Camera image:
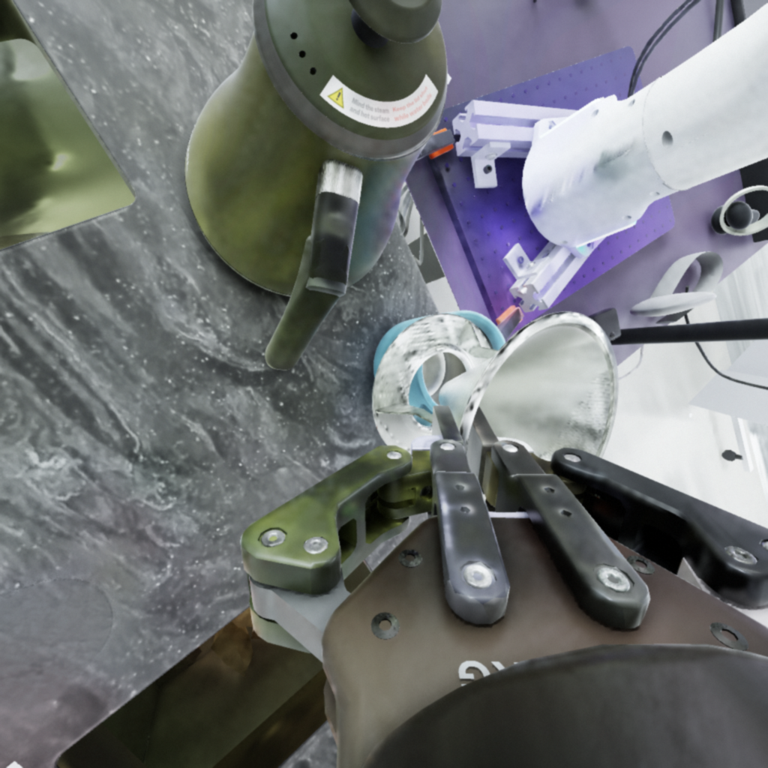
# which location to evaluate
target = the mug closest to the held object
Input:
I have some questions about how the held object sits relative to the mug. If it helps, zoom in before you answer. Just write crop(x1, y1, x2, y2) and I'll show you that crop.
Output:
crop(250, 180, 580, 510)
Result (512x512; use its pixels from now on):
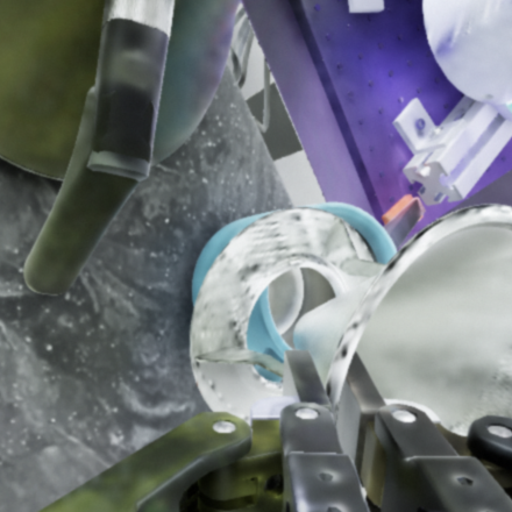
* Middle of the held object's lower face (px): [292, 325]
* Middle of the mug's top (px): [337, 289]
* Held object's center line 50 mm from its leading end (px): [382, 361]
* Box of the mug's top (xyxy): [261, 202, 404, 376]
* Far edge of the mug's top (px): [405, 293]
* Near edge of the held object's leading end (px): [190, 326]
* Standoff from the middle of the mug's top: 16.2 mm

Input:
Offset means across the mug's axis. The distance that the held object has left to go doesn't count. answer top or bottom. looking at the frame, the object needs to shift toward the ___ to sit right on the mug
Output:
top

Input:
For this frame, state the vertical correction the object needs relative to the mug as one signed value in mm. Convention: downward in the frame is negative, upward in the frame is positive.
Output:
+16.6 mm

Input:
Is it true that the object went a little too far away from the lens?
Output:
No

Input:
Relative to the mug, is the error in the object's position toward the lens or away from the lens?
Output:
Toward the lens

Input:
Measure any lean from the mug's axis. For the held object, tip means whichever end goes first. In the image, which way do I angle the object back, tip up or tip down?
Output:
Tip down

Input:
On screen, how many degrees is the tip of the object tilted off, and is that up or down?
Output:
11°, up

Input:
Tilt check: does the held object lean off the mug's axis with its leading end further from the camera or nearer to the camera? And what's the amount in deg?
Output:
Nearer, 7°

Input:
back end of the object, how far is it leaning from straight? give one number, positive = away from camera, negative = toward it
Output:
+7°
